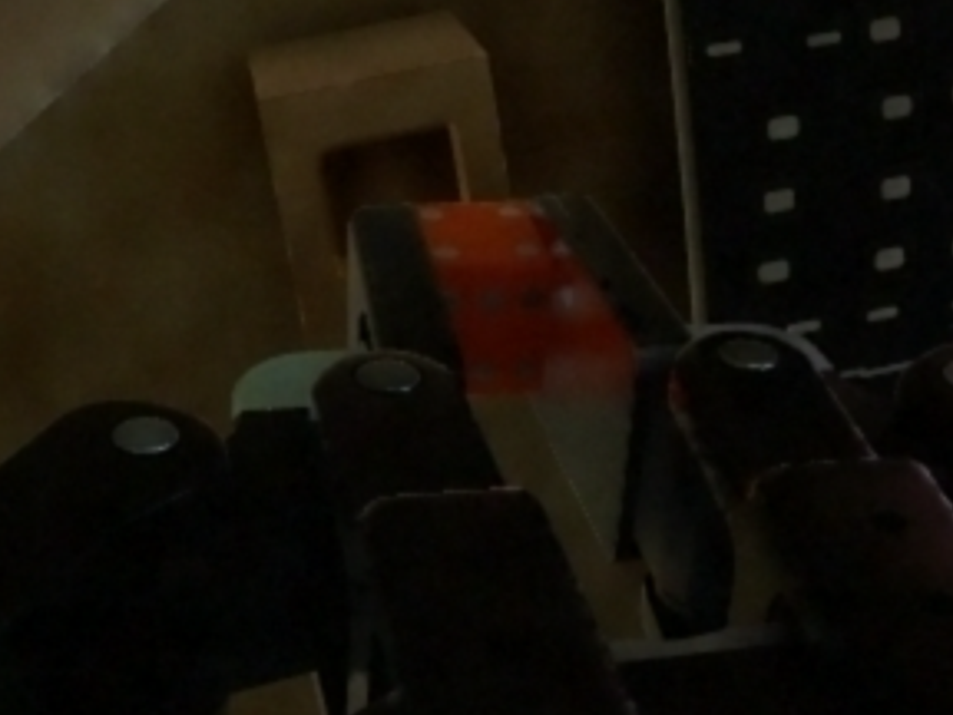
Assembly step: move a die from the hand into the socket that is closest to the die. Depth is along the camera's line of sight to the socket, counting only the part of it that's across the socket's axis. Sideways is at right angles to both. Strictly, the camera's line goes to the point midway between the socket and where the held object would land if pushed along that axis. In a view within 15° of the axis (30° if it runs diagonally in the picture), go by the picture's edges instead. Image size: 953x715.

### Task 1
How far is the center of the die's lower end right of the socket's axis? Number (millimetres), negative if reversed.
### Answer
3
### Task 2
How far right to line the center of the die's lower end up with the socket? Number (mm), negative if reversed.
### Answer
-3
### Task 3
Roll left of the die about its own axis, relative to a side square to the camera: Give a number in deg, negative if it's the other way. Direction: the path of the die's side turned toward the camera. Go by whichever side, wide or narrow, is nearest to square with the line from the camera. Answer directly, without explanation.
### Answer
-22.5
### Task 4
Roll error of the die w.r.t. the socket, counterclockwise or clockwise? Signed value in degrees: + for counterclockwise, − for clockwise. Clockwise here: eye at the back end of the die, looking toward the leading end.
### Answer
-11.1
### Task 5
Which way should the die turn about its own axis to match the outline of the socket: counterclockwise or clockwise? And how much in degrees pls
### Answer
counterclockwise, 11.1°
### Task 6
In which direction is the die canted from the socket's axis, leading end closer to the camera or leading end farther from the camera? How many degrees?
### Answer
closer, 9.4°
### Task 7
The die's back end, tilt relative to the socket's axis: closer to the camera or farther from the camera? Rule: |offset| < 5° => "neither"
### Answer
farther
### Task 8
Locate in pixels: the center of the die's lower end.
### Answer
x=459, y=262
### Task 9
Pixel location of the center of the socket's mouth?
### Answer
x=397, y=202
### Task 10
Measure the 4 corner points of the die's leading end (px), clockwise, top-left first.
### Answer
x=392, y=200, x=535, y=195, x=522, y=320, x=385, y=326
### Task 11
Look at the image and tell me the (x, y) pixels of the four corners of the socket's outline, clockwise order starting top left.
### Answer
x=313, y=148, x=456, y=119, x=479, y=254, x=339, y=284
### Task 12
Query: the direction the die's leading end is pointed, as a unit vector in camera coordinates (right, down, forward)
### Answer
[-0.04, -0.41, 0.91]
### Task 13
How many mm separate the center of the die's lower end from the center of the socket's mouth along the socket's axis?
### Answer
27 mm
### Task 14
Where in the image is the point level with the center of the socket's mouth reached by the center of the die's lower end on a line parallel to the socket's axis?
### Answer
x=423, y=190
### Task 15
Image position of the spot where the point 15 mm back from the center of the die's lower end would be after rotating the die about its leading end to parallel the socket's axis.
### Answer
x=484, y=312
